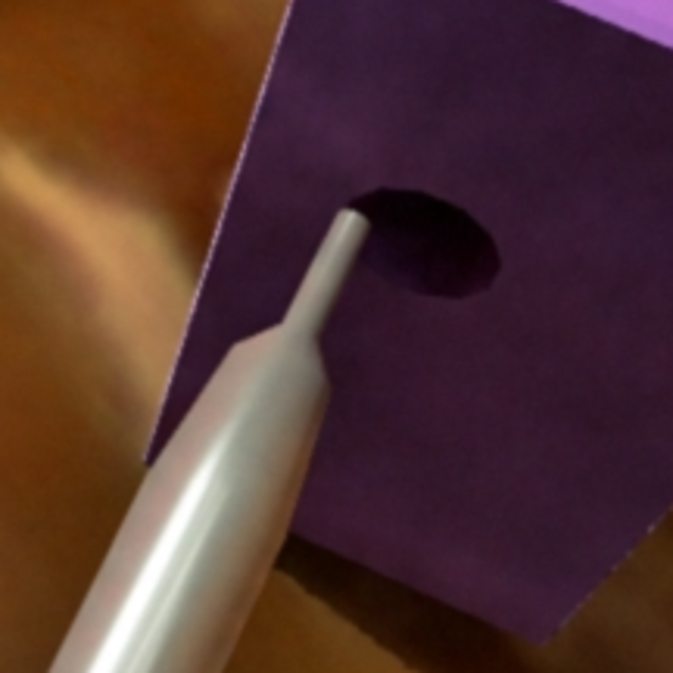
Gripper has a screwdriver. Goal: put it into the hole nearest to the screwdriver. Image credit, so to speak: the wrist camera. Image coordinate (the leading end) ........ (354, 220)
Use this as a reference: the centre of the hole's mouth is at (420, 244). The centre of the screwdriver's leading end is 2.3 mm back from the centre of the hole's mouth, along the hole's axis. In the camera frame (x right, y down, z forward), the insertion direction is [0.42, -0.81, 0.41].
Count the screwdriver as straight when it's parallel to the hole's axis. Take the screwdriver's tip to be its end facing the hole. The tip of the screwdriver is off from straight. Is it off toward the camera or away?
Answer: toward

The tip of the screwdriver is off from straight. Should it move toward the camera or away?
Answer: away

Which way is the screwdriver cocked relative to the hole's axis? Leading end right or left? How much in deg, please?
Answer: Right, 1°

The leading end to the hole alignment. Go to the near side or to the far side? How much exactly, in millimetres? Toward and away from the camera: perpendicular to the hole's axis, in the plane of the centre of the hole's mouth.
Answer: Far side, 2.9 mm

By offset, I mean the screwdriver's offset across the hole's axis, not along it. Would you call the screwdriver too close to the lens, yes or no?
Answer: Yes

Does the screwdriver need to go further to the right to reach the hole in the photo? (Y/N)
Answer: Y

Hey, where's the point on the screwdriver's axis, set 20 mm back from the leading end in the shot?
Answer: (164, 616)

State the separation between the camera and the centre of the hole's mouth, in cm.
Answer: 9.3 cm

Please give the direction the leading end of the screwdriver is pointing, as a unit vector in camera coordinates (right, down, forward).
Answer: [0.44, -0.86, 0.25]

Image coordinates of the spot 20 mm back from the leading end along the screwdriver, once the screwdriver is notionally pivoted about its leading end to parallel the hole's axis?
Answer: (177, 594)

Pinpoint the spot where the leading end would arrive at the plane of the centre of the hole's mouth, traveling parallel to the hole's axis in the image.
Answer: (372, 182)
